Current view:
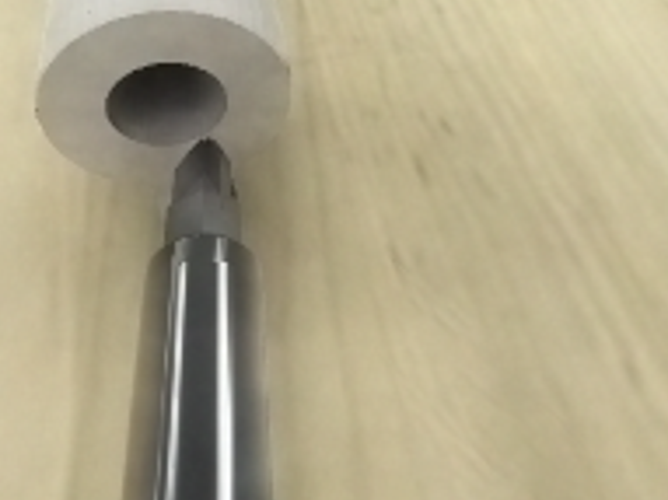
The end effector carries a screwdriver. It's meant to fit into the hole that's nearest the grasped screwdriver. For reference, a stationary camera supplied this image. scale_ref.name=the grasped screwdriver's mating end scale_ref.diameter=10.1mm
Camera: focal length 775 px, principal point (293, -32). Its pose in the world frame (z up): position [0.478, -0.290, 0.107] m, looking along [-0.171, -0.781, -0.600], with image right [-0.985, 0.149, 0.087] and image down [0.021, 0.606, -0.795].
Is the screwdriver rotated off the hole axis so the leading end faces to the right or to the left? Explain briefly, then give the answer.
Leading end at (206, 146)
30 mm back along its center line: (199, 460)
If it were straight, that would be at (232, 478)
The difference has a component of 32.5 px to the left
At about 14.56 px/mm, that's 32.5 / 14.56 = 2.2 mm
Its back end leans asin(2.2 / 30) = 4° that way, so its leading end points to the right
Final answer: Right

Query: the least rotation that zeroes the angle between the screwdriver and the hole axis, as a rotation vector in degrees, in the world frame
[-6, 0, 5]

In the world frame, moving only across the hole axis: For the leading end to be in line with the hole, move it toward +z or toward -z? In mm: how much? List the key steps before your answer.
Move to the right ≈ -3.7 mm, along [-1.00, 0.00, 0.04]
Move further from the camera ≈ -2.0 mm, along [-0.04, 0.00, -1.00]
z: -3.7 × 0.04 + -2.0 × -1.0 = 1.9 mm
Final answer: +z, 1.9 mm

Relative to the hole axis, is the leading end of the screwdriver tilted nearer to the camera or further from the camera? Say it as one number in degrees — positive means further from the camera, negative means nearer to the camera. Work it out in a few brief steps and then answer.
If it were straight, the screwdriver would be seen about 50° from end-on
It's seen about 44° from end-on
Its back end leans 50 - 44 = 6° nearer to the camera, so its leading end points further from the camera
Final answer: +6

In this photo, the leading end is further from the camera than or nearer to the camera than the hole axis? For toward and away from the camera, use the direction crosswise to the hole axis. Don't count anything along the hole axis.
Further

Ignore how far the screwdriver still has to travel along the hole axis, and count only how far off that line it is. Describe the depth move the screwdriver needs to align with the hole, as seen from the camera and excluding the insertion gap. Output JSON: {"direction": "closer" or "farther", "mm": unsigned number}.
{"direction": "closer", "mm": 2.0}

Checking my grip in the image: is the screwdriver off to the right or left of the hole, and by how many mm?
Right, 3.7 mm

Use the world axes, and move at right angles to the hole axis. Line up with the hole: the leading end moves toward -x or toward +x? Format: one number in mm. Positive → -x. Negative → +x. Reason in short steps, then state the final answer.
Move to the right ≈ -3.7 mm, along [-1.00, 0.00, 0.04]
Move further from the camera ≈ -2.0 mm, along [-0.04, 0.00, -1.00]
x: -3.7 × -1.0 + -2.0 × -0.04 = 3.8 mm
Final answer: -3.8

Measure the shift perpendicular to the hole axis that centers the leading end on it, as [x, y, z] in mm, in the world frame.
[3.8, 0.0, 1.9]
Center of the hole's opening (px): (167, 106)
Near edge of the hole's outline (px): (164, 62)
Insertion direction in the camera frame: [-0.15, -0.61, 0.78]
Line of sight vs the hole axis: 47 deg
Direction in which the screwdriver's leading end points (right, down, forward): [-0.08, -0.52, 0.85]
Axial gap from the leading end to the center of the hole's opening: 4.0 mm
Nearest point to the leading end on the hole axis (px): (168, 136)
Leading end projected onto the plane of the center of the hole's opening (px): (204, 116)
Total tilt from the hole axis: 8 deg
